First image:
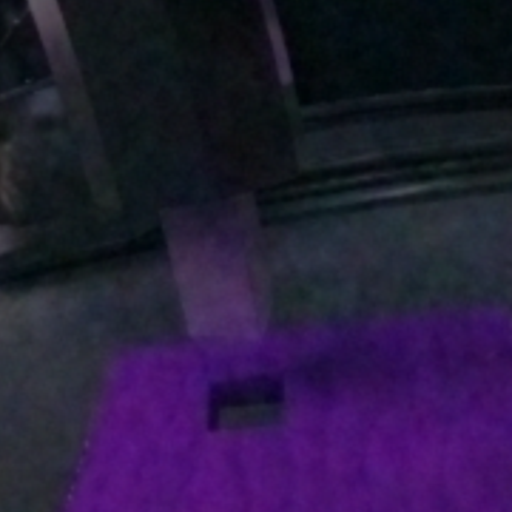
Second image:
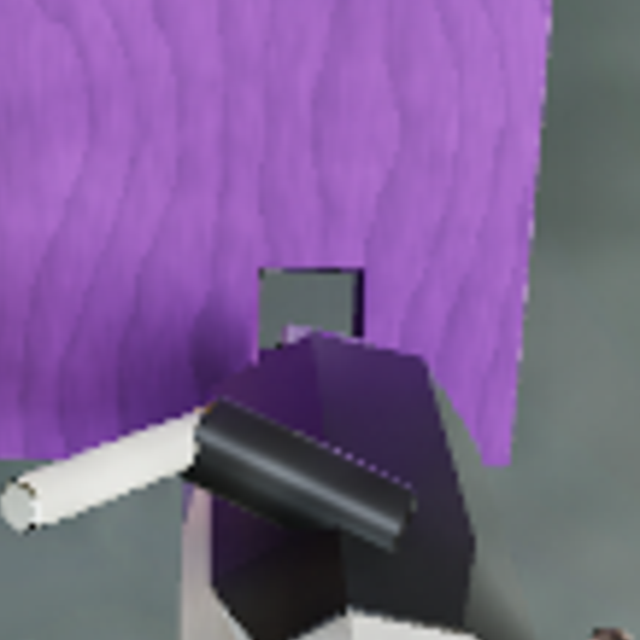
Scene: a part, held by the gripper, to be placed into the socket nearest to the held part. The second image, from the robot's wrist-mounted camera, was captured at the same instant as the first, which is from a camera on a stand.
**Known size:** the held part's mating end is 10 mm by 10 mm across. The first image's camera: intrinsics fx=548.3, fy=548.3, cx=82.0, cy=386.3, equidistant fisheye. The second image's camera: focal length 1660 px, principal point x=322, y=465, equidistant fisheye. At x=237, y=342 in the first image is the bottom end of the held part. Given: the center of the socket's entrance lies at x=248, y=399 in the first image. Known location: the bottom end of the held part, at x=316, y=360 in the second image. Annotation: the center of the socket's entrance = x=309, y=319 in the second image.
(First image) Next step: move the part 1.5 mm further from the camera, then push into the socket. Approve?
No. That move goes the wrong way. Tilt the part's back end 4 deg nearer to the camera, pivoting on its leading end. Turn it 12 deg anticlockwise, as seen from its back end. Move the part 1.5 mm nearer to the camera. Then guide it straight in.

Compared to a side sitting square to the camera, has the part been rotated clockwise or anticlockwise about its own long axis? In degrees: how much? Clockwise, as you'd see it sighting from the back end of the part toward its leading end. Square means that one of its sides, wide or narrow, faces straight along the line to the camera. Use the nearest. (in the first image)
Clockwise, 19 deg
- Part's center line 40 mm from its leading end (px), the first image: x=169, y=54
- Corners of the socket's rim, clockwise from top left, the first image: x=212, y=379, x=284, y=371, x=288, y=421, x=207, y=429
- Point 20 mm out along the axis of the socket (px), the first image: x=225, y=280
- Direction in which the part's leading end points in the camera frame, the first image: [0.29, 0.82, 0.49]
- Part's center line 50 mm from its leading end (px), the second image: x=350, y=613
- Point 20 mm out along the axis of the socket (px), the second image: x=320, y=383
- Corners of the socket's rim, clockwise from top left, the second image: x=259, y=268, x=364, y=271, x=357, y=368, x=255, y=366
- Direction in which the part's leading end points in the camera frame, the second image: [-0.06, -0.47, 0.88]
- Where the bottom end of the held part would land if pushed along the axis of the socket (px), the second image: x=310, y=332
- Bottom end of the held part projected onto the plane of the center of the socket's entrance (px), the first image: x=246, y=393
